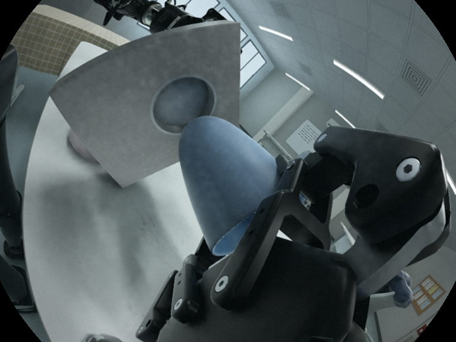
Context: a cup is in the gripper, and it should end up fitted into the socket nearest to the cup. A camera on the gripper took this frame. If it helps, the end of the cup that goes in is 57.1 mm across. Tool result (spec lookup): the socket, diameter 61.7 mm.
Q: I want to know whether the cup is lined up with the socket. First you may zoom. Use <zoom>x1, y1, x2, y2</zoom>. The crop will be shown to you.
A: <zoom>130, 50, 340, 260</zoom>
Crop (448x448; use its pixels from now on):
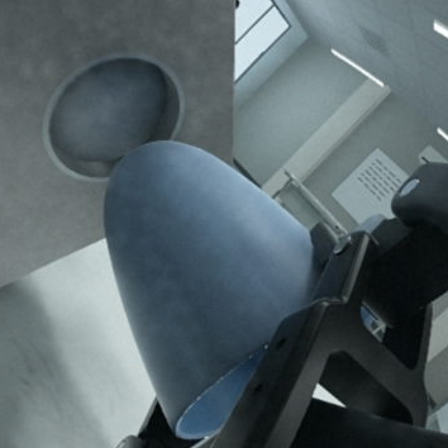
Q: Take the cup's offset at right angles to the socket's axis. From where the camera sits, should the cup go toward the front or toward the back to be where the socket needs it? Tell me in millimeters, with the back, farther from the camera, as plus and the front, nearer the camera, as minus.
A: -32.1 mm
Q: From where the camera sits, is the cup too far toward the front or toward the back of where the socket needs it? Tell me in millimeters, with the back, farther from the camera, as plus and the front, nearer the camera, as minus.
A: +32.1 mm
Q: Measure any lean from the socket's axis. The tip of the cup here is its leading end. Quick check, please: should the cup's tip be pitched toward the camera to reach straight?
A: Yes
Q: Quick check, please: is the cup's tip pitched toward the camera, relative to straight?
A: No
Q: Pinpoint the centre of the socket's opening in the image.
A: x=117, y=122
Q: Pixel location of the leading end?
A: x=153, y=183
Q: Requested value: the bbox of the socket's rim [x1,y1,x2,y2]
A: [48, 57, 179, 177]
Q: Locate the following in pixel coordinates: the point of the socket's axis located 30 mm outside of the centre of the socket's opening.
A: x=140, y=158
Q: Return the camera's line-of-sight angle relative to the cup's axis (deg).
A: 40.6 degrees
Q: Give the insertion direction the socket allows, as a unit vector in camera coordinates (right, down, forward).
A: [-0.48, -0.72, 0.50]
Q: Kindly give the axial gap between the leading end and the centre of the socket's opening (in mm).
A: 13.6 mm
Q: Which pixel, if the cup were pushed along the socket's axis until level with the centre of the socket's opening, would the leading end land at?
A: x=142, y=167
